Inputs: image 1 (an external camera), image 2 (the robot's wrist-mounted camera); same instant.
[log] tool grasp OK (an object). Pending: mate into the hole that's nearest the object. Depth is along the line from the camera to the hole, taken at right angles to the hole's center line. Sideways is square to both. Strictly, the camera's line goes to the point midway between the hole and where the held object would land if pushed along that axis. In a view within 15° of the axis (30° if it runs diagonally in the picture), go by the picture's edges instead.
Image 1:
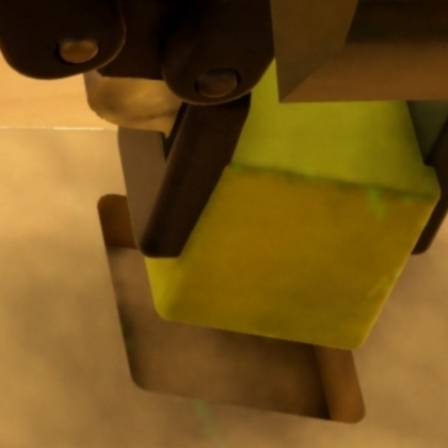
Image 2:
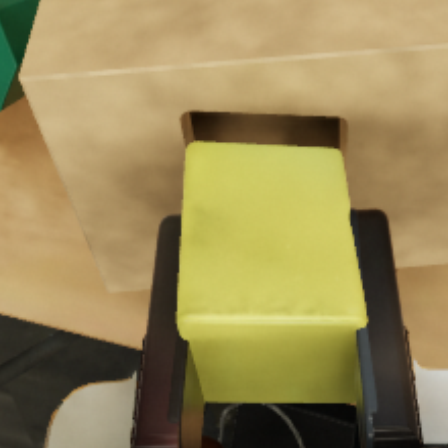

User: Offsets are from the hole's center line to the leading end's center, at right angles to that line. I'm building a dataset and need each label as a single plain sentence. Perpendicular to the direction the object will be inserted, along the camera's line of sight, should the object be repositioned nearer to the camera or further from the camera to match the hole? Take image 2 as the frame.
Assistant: It should be repositioned further from the camera.
